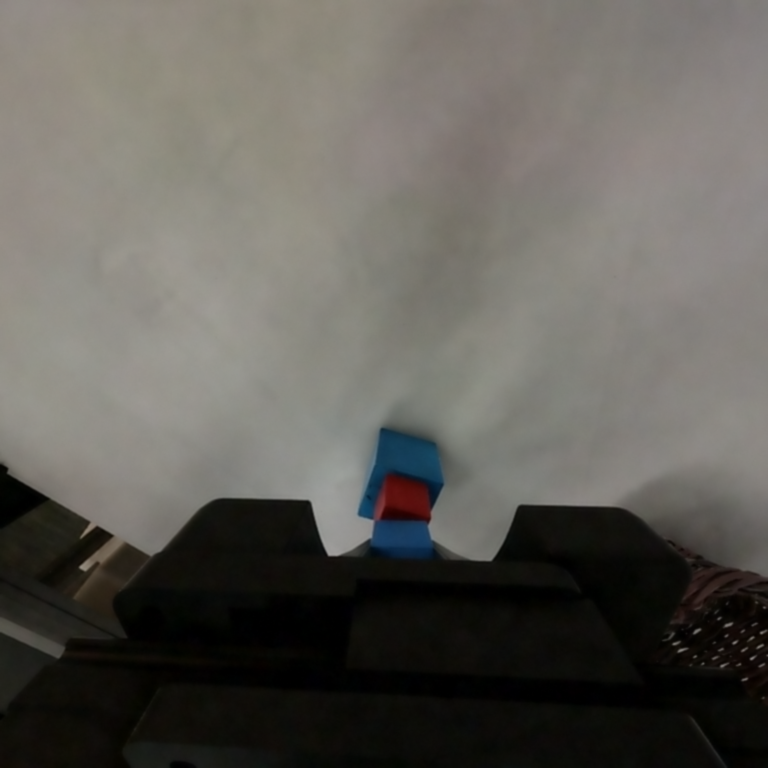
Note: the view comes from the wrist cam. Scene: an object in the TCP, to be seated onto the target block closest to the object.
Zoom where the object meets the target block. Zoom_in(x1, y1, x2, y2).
zoom_in(340, 490, 440, 590)
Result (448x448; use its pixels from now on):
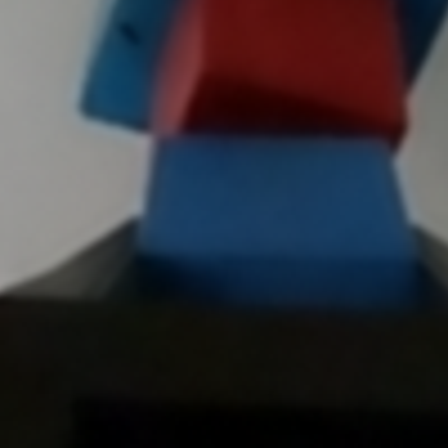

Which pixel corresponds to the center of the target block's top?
[272, 178]

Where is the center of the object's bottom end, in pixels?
[271, 255]

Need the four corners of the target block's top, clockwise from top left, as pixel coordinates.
[200, 68], [414, 127], [338, 281], [138, 227]

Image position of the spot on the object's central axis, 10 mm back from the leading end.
[273, 300]

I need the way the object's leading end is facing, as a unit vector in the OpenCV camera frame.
[0.05, 0.07, 1.00]

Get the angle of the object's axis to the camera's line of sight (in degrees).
27 degrees

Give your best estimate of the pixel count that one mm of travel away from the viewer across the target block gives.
5.6

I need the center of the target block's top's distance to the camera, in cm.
18.2 cm

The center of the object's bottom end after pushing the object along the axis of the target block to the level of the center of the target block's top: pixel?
[272, 180]

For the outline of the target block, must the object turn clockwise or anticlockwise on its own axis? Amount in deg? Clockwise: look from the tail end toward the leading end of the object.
Clockwise, 18 degrees

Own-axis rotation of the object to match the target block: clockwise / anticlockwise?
Clockwise

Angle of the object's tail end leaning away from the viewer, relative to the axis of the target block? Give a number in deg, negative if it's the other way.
-25

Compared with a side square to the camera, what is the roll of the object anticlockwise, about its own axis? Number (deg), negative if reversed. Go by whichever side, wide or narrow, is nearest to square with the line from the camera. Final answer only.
-1
